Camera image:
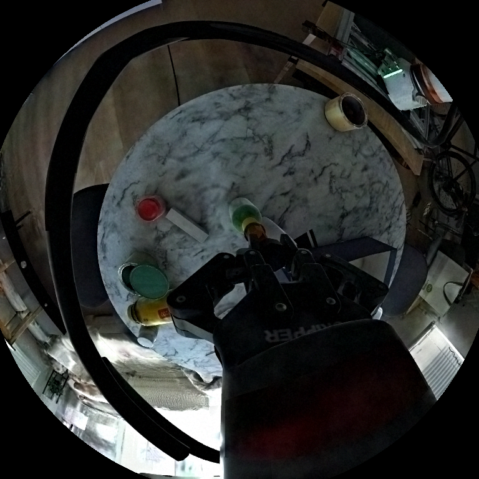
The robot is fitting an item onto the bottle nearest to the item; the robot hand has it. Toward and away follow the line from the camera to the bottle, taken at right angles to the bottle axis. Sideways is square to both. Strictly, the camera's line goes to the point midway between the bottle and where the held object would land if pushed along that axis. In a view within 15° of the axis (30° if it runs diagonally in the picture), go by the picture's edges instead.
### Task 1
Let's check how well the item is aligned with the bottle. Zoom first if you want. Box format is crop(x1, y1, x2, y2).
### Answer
crop(210, 200, 310, 300)
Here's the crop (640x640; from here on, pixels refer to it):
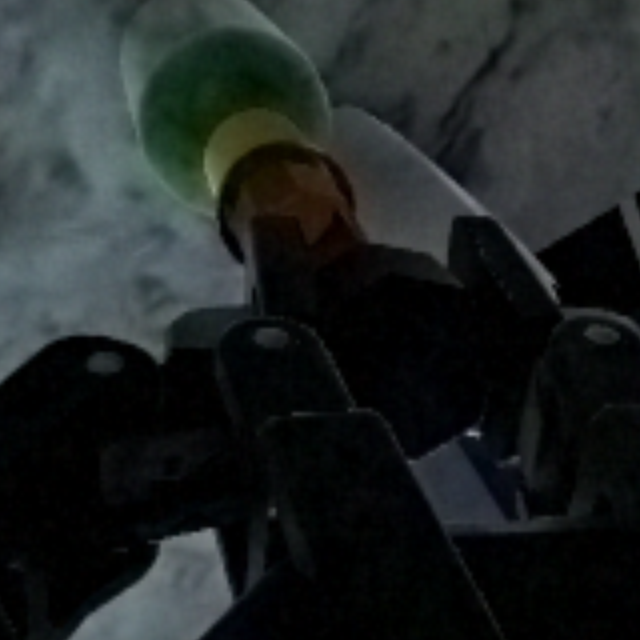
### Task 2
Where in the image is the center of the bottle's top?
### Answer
[306, 247]
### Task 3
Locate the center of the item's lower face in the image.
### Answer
[373, 325]
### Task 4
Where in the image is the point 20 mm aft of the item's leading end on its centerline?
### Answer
[403, 371]
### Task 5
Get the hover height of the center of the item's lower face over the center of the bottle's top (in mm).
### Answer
36.2 mm
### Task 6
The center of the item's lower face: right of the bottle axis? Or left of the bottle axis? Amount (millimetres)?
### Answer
right, 2.9 mm
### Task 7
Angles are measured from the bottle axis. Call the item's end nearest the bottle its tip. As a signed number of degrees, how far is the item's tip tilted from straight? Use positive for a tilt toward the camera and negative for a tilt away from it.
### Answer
-8°
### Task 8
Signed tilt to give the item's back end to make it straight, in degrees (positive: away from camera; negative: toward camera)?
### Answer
+8°
